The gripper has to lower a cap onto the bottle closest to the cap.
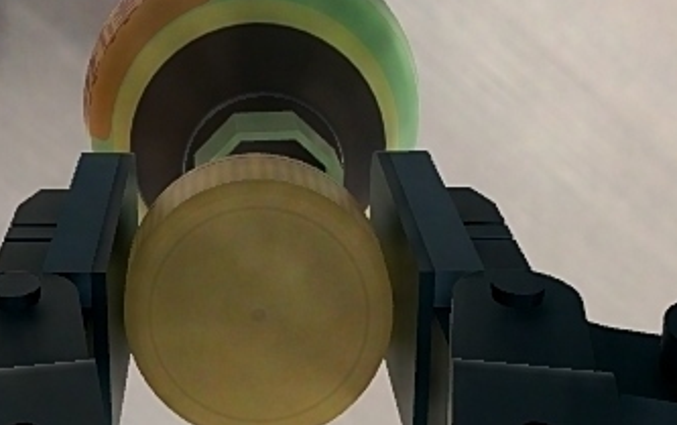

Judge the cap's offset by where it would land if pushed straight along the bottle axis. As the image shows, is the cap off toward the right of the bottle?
No

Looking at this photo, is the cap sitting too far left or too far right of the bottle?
It's sitting too far left.

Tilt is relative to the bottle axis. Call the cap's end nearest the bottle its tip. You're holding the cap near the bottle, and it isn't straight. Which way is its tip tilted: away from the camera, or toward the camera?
away

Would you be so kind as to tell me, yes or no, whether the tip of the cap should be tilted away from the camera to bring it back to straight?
No

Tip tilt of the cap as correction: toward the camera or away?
As correction, the tip should be tilted 8° toward the camera.

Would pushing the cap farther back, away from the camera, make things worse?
No

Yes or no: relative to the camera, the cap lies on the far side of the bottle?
No
